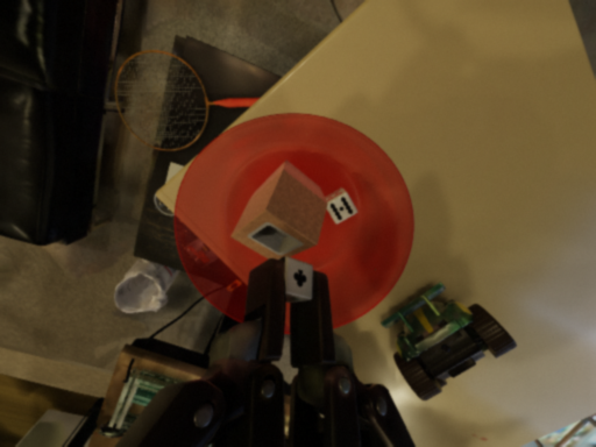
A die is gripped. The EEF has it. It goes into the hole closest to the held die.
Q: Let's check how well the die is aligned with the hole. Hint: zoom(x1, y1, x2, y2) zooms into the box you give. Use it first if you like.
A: zoom(210, 190, 360, 340)
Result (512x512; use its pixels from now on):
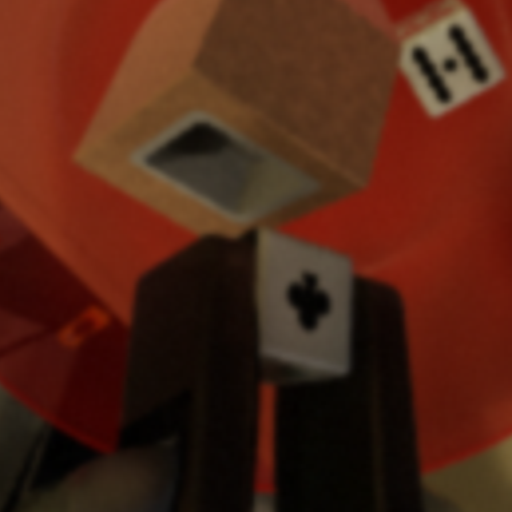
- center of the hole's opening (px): (222, 172)
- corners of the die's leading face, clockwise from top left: (188, 246), (267, 221), (356, 255), (275, 275)
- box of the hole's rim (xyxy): [141, 117, 307, 218]
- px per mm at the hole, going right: 7.3
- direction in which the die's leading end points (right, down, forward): [0.07, -0.89, 0.45]
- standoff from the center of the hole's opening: 0.008 m
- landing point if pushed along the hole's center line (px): (287, 203)
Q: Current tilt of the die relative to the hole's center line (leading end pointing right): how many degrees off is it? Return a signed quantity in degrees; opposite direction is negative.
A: -12
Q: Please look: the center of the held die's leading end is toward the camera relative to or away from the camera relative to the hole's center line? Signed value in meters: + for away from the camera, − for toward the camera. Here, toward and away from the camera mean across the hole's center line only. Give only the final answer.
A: 0.002
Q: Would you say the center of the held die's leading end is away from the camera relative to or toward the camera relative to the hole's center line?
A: away
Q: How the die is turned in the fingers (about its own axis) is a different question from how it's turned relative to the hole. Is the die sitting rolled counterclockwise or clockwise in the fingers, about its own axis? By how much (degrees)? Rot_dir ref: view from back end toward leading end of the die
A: clockwise, 7°
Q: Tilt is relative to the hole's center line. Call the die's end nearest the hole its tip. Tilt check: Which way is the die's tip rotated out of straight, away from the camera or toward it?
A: The tip is rotated 7° toward the camera.
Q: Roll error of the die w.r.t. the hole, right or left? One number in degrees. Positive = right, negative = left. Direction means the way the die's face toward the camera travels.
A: 6
